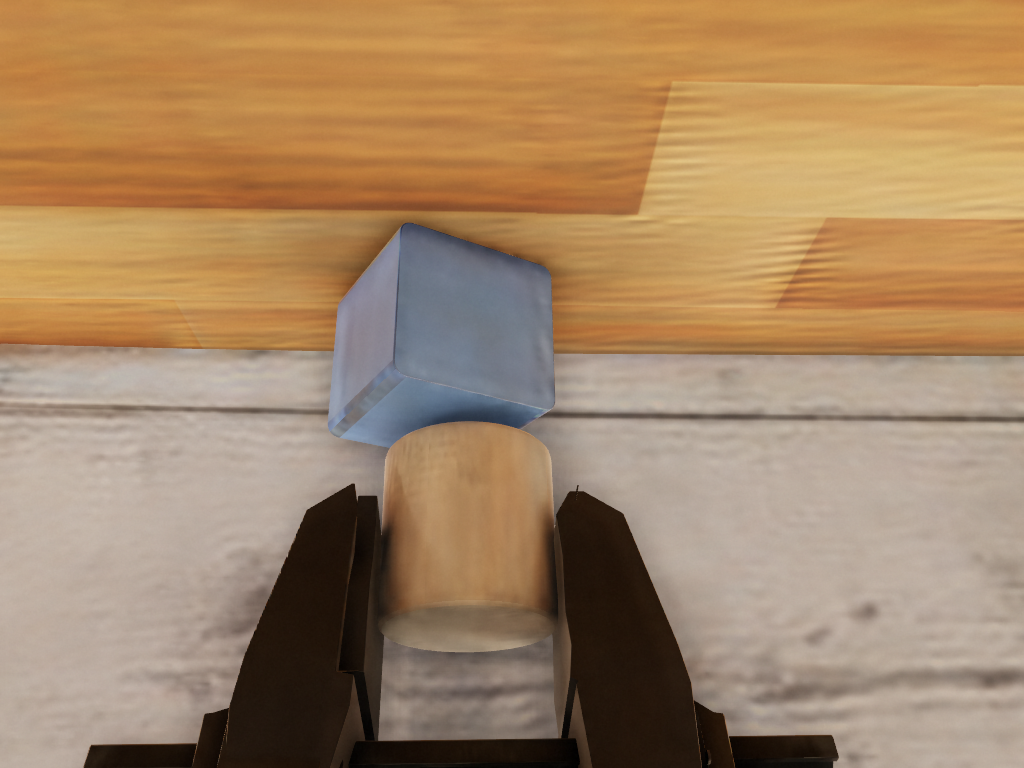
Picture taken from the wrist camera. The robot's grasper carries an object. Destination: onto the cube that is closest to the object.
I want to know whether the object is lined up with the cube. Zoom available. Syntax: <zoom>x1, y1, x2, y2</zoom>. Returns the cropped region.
<zoom>290, 280, 730, 720</zoom>
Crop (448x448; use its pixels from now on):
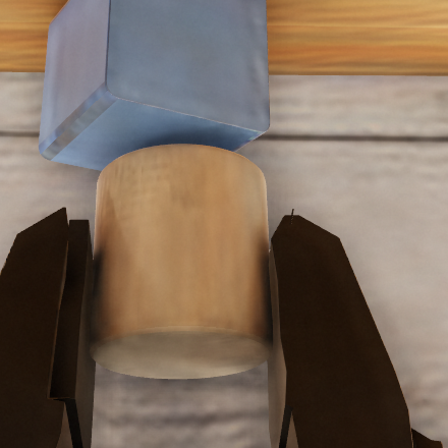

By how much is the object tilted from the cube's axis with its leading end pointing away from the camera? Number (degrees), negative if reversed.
5

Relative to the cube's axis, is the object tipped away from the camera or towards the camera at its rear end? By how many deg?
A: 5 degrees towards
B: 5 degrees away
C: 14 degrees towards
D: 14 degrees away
A

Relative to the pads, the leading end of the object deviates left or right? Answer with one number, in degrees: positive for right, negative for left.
0

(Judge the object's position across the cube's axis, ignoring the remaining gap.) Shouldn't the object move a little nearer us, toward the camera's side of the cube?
Yes

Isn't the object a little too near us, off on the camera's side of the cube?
No

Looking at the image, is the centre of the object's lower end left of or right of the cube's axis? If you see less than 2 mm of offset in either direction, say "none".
right

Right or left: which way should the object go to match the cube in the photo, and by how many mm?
Left, 5 mm

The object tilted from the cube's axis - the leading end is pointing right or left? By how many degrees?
left, 1 degree
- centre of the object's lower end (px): (181, 180)
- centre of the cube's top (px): (151, 147)
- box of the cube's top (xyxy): [38, 95, 270, 188]
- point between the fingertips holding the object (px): (181, 258)
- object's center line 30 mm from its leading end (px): (181, 354)
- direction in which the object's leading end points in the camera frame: [-0.02, -0.86, 0.50]
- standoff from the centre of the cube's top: 4 mm
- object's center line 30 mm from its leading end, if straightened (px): (179, 357)
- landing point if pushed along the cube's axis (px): (182, 157)
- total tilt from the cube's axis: 5 degrees
